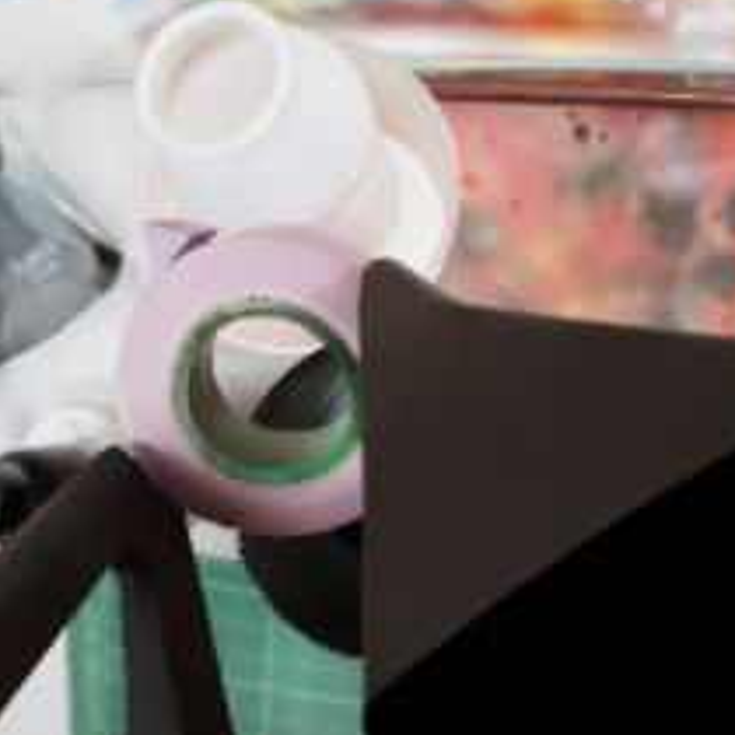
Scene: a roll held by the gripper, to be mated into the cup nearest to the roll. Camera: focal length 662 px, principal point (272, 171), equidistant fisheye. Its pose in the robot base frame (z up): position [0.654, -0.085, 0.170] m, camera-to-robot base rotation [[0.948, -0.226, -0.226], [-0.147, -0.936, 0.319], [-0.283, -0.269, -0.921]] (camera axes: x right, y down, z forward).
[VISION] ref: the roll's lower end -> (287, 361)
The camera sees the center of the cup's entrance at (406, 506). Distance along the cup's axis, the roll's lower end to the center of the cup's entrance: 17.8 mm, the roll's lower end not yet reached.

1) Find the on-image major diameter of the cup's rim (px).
352 px
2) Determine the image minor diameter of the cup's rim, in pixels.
332 px
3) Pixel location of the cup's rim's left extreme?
(233, 499)
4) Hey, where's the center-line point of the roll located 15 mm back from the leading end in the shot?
(265, 390)
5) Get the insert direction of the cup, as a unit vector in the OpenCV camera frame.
[0.28, 0.27, 0.92]
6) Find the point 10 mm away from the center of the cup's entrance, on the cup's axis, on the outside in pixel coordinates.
(400, 519)
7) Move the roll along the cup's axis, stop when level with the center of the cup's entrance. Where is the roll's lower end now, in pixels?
(314, 361)
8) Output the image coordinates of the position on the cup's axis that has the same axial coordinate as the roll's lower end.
(395, 531)
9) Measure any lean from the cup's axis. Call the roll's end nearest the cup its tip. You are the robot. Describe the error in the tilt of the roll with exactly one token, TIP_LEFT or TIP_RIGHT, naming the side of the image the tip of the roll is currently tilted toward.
TIP_LEFT
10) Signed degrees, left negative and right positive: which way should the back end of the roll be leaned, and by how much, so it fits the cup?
-3.5°
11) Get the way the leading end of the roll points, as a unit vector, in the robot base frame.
[-0.02, 0.25, -0.97]
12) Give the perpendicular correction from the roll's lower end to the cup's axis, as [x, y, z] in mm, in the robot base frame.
[12.1, -28.4, 0.0]
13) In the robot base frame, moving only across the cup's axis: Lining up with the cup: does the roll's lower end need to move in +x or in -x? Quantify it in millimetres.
+x, 12 mm
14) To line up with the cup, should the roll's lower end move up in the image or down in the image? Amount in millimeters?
Down, 26 mm
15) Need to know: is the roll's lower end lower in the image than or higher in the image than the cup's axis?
Higher
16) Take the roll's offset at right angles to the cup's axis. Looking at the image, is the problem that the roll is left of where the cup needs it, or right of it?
It's left of it.
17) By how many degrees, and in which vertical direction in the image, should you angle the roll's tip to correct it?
14.3° down
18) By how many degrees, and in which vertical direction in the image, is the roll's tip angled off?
14.3° up
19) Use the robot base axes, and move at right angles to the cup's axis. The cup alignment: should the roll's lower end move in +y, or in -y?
-y
